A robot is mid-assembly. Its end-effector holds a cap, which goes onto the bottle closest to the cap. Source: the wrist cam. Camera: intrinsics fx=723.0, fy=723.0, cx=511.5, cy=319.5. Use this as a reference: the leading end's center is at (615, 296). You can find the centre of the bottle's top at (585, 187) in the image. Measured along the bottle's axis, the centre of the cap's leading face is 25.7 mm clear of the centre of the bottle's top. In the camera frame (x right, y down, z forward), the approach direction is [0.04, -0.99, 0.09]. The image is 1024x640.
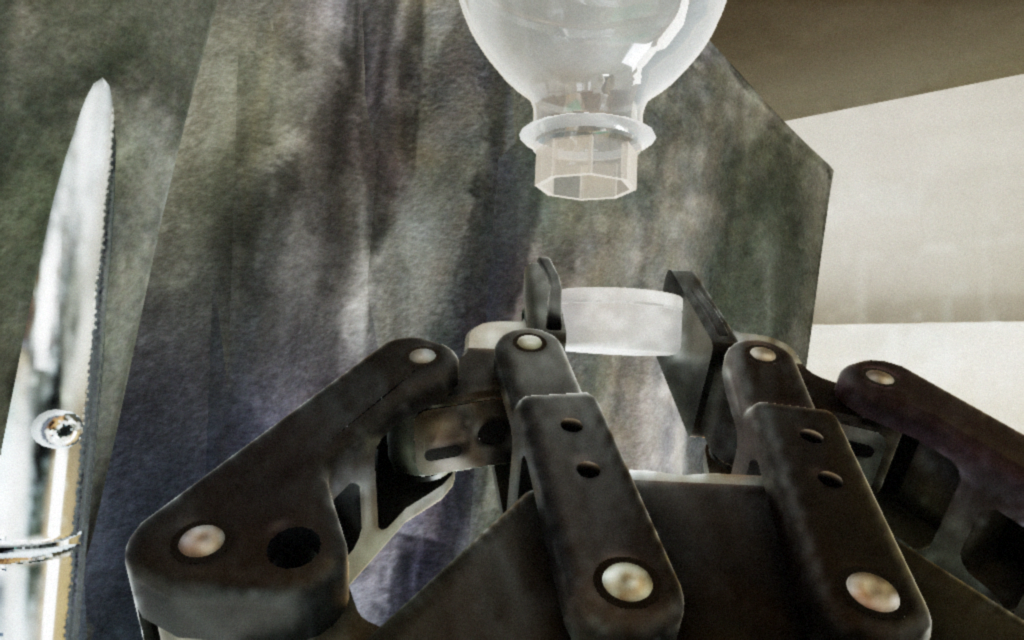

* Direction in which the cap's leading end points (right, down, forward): [0.06, -0.99, 0.09]
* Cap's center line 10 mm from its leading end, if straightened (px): (614, 341)
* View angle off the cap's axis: 83°
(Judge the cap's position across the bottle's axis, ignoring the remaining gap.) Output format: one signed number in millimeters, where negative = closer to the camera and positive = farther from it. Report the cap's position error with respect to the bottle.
-5.7
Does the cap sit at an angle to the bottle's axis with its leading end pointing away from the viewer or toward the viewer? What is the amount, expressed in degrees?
0°
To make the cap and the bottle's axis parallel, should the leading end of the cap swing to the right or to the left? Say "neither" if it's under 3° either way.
neither
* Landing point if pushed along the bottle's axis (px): (619, 181)
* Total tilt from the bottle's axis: 1°
